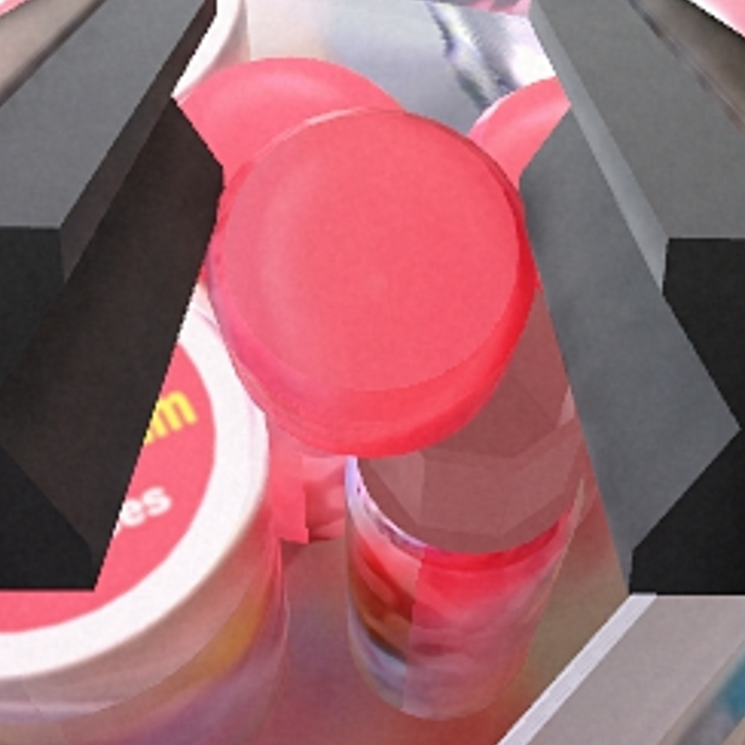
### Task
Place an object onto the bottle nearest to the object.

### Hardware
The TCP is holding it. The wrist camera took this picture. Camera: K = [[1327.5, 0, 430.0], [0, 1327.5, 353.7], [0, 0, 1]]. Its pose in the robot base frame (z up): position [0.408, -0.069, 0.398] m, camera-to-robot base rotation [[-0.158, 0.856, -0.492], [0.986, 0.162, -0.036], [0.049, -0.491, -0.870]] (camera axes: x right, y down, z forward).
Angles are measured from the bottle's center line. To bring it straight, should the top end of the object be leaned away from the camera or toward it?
Lean it 14 degrees away from the camera.

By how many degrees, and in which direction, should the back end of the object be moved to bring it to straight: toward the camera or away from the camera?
14°, away from the camera

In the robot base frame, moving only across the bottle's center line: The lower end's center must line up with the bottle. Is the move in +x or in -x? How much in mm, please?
0 mm

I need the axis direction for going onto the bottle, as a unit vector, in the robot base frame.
[0.00, 0.00, -1.00]

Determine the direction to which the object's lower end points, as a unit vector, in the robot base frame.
[-0.24, -0.04, -0.97]

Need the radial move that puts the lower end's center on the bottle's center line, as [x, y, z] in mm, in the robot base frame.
[0.0, 11.9, 0.0]

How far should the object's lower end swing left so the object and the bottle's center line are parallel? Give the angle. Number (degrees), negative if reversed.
-1

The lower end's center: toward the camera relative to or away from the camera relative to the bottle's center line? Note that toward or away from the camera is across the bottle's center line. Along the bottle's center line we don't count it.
away
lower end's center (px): [371, 314]
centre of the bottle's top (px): [483, 370]
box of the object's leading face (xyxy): [225, 180, 515, 457]
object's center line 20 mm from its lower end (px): [372, 245]
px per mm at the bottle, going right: 9.7
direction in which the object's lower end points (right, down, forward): [-0.05, 0.26, 0.96]
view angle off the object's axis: 17 degrees
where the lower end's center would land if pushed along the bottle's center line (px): [370, 351]
